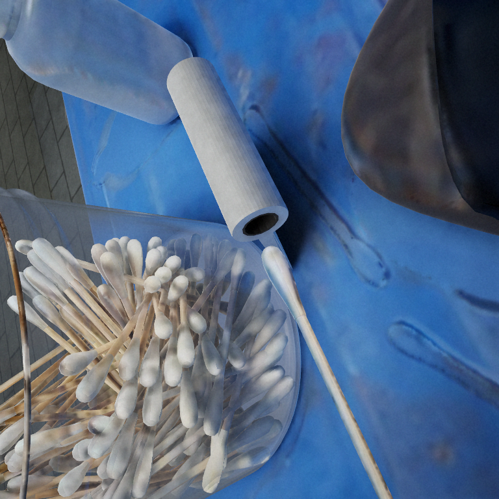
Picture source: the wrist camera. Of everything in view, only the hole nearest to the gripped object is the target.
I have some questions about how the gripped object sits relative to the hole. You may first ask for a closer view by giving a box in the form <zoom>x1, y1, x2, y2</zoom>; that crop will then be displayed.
<zoom>100, 120, 380, 400</zoom>
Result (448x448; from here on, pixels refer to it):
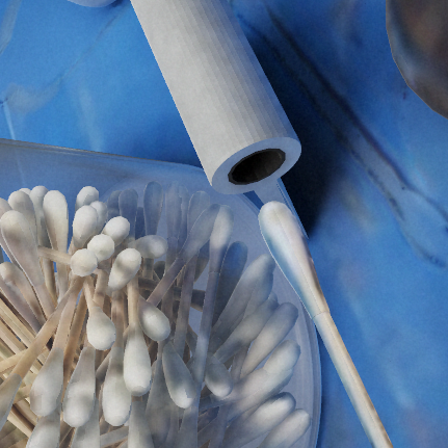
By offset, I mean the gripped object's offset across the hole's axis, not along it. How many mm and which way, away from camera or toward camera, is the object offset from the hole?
4.6 mm toward the camera.
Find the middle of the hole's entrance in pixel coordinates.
(256, 167)
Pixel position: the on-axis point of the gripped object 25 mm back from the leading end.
(360, 400)
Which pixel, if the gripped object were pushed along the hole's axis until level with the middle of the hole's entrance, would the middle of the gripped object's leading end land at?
(245, 154)
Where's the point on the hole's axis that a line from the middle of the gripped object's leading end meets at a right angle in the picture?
(279, 214)
